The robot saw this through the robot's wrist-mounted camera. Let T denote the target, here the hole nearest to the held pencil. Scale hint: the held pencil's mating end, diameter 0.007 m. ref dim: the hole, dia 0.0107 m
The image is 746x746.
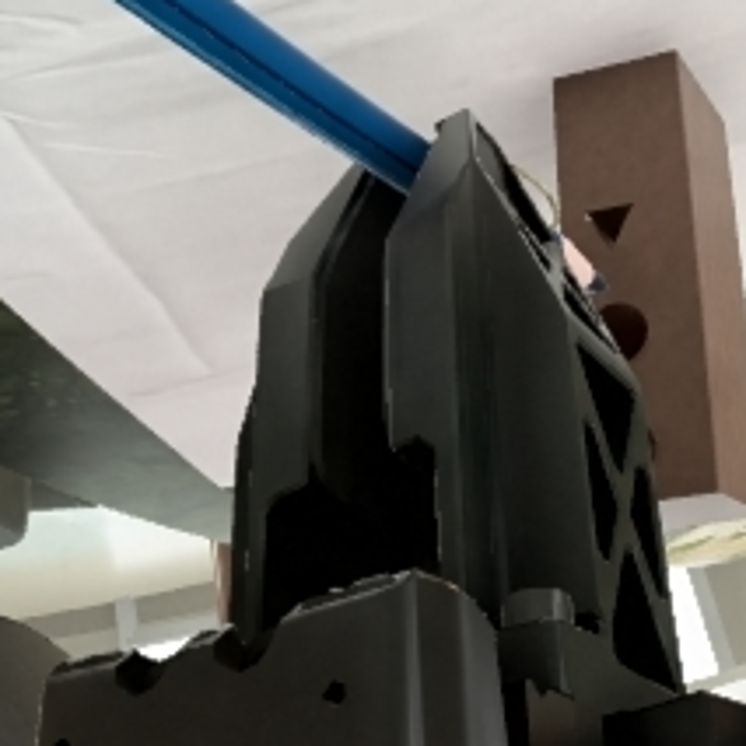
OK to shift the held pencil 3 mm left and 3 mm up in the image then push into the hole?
No. That move goes the wrong way. Swing the held pencil's rear end 4 degrees right, pivoting on its leading end. Move the held pencil 3 mm left and 3 mm down in the image. Then guide it straight in.
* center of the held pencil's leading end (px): (602, 288)
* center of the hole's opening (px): (616, 333)
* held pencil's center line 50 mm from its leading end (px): (440, 183)
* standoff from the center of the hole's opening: 14 mm
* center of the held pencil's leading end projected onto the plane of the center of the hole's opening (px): (631, 312)
